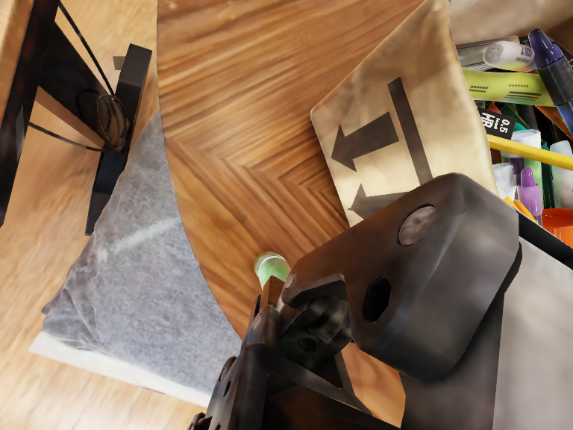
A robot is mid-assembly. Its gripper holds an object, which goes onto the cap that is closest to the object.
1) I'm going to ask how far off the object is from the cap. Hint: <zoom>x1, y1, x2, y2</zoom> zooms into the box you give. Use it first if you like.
<zoom>220, 220, 320, 320</zoom>
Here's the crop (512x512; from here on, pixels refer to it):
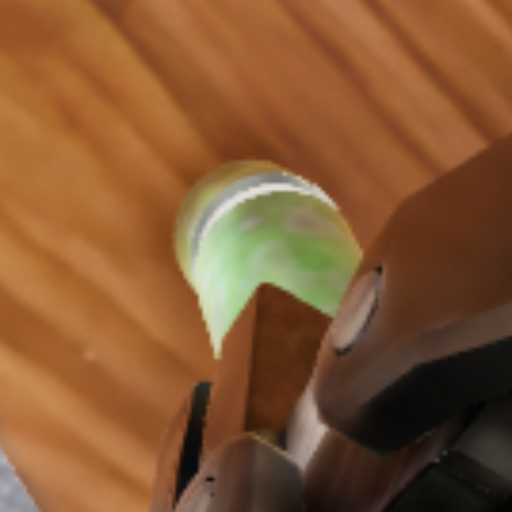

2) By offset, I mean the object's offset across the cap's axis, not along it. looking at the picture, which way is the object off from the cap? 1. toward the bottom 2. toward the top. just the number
2

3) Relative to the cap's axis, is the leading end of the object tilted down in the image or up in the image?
Up

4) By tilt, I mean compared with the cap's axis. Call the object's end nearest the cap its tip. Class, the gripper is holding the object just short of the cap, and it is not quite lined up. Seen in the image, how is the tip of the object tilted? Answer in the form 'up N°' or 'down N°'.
up 18.4°
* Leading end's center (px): [267, 245]
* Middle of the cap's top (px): [263, 245]
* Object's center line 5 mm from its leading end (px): [276, 266]
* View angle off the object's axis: 30.8°
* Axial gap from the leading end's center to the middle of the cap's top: 4 mm
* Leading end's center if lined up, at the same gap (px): [270, 251]
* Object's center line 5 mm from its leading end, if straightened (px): [277, 252]
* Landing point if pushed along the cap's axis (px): [261, 239]
